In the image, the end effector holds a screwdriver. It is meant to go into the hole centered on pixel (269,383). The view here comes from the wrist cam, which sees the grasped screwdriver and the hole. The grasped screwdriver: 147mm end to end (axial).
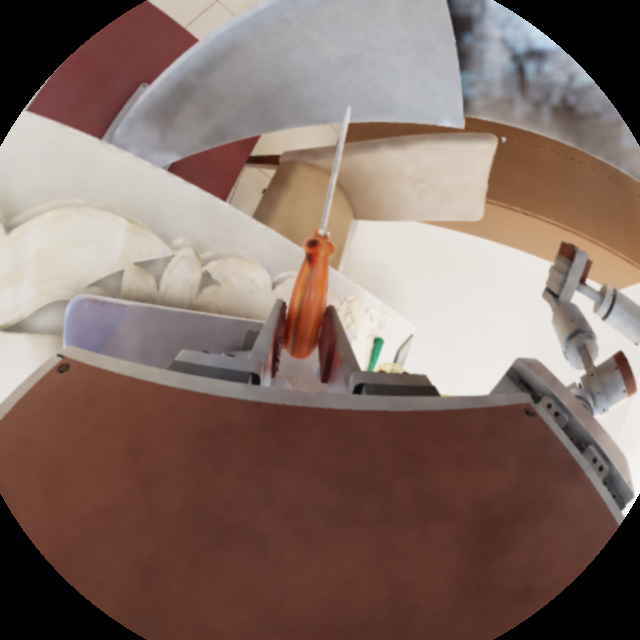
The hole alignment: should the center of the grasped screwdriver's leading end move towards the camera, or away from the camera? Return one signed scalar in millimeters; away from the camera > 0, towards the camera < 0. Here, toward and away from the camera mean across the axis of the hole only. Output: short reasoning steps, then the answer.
Leading end at (297, 356), hole at (269, 383)
Gap along the axis ≈ 15.6 mm
Pushed straight in, it lands at (293, 379)
Its miss has a component of 7.6 px away from the camera
Scale that way ≈ 0.89 px/mm
Offset = 7.6 / 0.89 = 8.5 mm
Answer: -8.5

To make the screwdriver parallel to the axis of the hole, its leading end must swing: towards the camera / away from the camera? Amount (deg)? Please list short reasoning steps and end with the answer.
If it were straight, the screwdriver would be seen about 65° from end-on
It's seen about 66° from end-on
Its rear end leans 66 - 65 = 1° away from the camera, so its leading end points towards the camera
Answer: 1 degree away

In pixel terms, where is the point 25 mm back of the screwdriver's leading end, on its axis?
(305, 314)

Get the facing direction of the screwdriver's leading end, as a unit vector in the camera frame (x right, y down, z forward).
[-0.20, 0.95, 0.26]

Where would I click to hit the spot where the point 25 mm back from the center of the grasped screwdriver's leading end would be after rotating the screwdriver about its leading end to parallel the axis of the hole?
(306, 314)
